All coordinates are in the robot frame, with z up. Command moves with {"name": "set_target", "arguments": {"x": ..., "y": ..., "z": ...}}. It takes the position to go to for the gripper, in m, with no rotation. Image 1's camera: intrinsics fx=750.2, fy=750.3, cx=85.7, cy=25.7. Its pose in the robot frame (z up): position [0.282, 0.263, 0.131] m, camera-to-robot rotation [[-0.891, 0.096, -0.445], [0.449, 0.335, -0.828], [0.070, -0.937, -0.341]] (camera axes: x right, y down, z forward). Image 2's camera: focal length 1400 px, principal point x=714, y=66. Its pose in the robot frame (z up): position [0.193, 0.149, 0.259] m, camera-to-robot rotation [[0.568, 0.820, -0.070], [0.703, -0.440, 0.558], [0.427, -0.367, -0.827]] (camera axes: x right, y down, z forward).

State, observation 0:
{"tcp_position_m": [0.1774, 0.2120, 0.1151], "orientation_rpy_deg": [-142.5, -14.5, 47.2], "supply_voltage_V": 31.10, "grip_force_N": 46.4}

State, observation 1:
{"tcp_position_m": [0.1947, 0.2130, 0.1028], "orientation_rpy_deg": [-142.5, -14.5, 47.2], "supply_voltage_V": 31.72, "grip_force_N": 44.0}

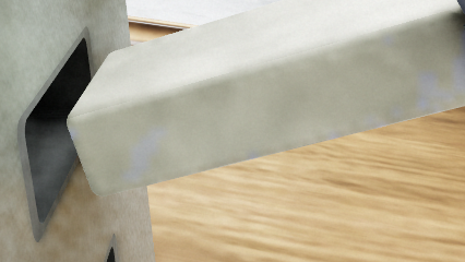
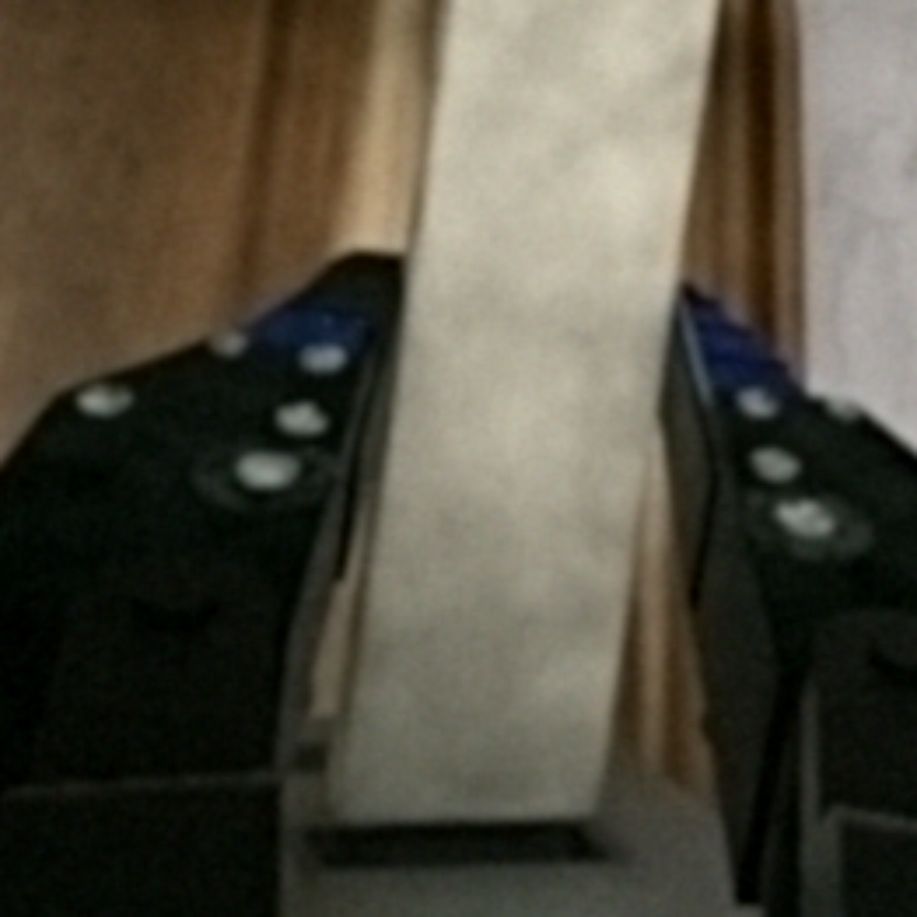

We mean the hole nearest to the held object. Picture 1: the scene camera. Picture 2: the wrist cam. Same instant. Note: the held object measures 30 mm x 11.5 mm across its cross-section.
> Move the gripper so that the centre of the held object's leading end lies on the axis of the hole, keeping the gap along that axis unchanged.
{"name": "set_target", "arguments": {"x": 0.1949, "y": 0.2133, "z": 0.1028}}
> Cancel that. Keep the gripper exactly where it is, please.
{"name": "set_target", "arguments": {"x": 0.1947, "y": 0.2130, "z": 0.1028}}
